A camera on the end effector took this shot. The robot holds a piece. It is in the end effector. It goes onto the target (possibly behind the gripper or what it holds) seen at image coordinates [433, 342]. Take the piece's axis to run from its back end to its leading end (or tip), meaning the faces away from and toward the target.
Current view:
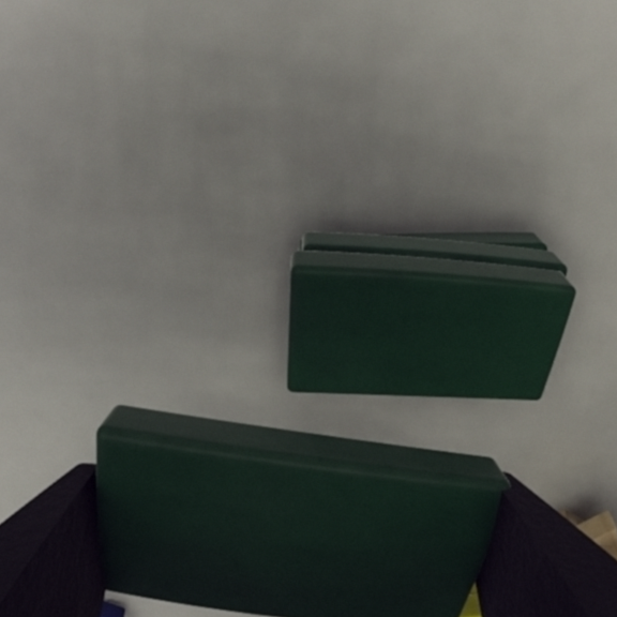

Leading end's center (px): [295, 512]
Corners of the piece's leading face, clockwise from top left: [114, 399], [495, 454], [443, 596], [114, 556]
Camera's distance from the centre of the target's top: 8.1 cm
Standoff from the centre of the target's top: 26 mm
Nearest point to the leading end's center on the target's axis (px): [477, 471]
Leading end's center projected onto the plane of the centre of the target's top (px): [296, 376]

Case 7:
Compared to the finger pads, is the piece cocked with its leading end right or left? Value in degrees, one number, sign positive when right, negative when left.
0.1

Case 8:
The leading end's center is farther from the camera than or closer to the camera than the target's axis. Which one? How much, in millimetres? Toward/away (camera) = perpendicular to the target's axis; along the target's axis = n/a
Farther, 2 mm

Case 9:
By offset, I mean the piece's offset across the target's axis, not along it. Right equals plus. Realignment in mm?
21 mm

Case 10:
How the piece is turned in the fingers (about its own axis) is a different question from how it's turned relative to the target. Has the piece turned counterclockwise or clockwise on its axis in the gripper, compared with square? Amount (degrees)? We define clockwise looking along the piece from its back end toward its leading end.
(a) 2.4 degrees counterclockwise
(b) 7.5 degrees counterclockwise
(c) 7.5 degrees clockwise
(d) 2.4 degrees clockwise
c

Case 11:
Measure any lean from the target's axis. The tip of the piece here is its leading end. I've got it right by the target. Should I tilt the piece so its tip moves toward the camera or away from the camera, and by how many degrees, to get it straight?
Tip toward the camera, 15.5°

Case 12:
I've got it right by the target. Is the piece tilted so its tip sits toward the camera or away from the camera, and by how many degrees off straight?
Tip away from the camera, 15.5°

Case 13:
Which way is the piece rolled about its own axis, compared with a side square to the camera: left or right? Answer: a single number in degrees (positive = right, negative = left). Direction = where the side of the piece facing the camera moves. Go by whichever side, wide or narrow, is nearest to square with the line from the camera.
8.6

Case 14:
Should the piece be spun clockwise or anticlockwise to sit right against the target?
anticlockwise

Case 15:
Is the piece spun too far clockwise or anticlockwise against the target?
clockwise
